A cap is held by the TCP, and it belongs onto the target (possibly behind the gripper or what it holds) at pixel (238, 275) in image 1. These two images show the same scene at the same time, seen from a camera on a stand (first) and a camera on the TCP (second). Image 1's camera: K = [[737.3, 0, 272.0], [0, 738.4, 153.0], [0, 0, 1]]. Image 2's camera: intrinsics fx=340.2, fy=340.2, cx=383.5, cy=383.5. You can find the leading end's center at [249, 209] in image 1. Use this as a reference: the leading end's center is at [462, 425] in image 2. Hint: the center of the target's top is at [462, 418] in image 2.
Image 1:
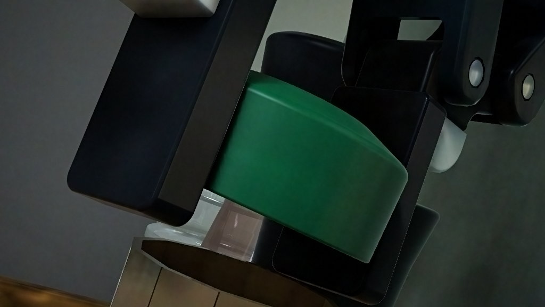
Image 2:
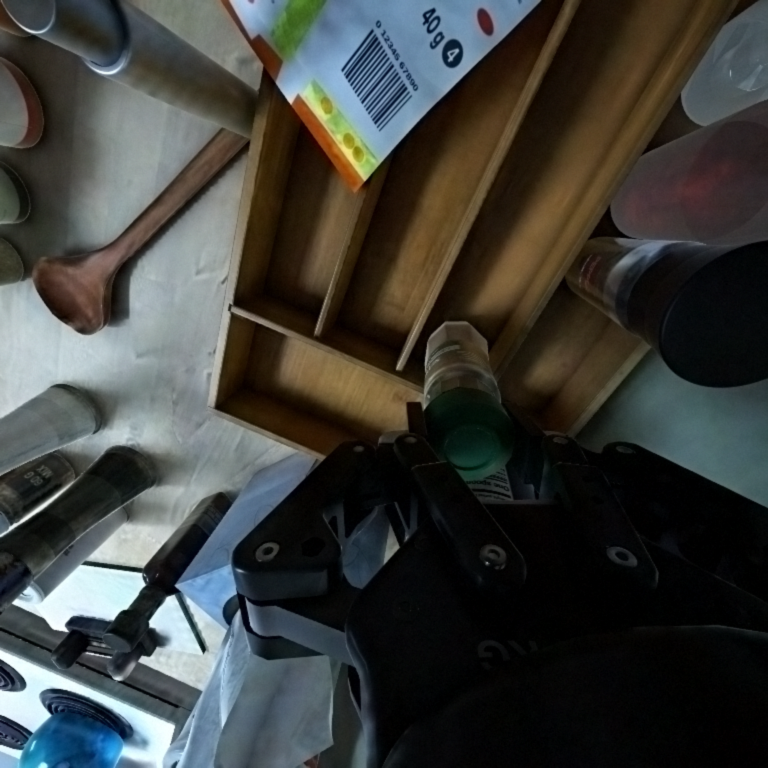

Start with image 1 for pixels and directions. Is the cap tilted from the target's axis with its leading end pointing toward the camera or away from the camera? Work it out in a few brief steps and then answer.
If it were straight, the cap would be seen about 86° from end-on
It's seen about 90° from end-on
Its tail end leans 90 - 86 = 4° away from the camera, so its leading end points toward the camera
So: Toward
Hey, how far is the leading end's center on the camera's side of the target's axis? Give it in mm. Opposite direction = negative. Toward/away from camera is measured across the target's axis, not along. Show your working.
Image 1: leading end at [249, 209], target at [238, 275]
Image 2: leading end at [462, 425], target at [462, 418]
Let g be the gap along the axis, d the offset away from image 1's camera, and s the offset to the right in image 1
s ≈ -1.8 mm
In image 1 it looks 10.2 mm out along the axis: 0.99 g + 0.16 d = 10.2
In image 2 it looks -0.4 mm across the axis (right is positive): 0.8 d + 0.6 s = -0.4
Solving: g = 10.2 mm, d = 0.8 mm
So: -0.8
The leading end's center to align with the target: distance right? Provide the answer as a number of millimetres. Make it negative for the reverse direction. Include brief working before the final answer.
Leading end at [249, 209], target at [238, 275]
Gap along the axis ≈ 10.2 mm
Pushed straight on, it lands at [227, 270]
Its miss has a component of 11.7 px left
Scale that way ≈ 6.39 px/mm
Offset = 11.7 / 6.39 = 1.8 mm
So: +1.8
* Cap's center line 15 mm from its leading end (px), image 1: [288, 123]
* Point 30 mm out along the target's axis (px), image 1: [301, 93]
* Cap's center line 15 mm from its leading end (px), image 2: [468, 444]
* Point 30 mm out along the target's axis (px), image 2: [466, 454]
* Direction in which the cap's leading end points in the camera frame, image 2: [0.03, -0.44, 0.90]
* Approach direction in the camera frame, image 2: [0.15, -0.43, 0.89]
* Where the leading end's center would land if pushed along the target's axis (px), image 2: [461, 414]
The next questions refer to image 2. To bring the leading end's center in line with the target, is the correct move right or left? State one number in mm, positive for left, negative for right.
-0.4
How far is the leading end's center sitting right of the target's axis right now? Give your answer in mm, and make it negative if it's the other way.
-0.4
